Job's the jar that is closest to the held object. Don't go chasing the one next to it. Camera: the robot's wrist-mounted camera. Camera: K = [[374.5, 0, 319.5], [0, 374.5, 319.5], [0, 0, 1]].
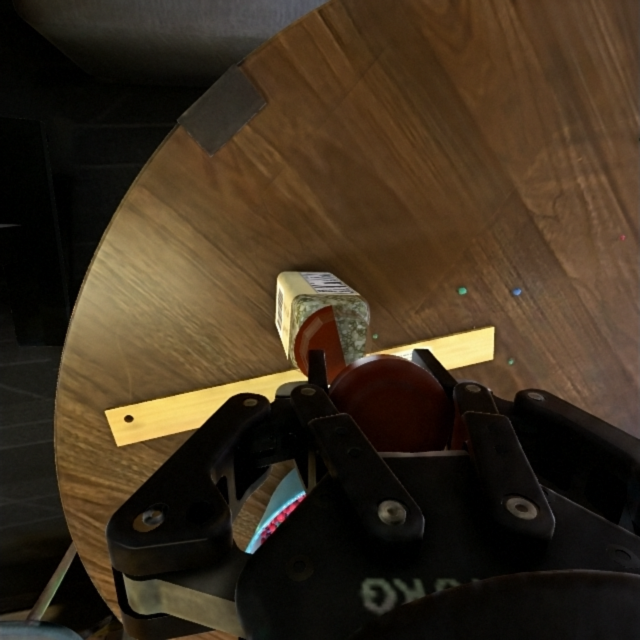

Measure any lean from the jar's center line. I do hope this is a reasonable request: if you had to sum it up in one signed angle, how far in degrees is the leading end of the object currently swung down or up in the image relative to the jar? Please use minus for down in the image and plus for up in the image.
-15°
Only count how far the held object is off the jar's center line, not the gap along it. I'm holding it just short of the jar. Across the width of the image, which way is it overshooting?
To the right.
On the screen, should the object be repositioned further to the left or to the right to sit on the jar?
It should be repositioned further to the left.
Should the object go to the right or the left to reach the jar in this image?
The left
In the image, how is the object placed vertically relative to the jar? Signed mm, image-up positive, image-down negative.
-7 mm
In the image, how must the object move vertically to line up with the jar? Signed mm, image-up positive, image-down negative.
+7 mm
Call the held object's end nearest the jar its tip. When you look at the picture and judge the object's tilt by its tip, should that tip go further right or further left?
The tip should go further left.
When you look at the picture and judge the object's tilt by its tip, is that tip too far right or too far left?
The tip is too far right.
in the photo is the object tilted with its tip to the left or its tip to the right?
right
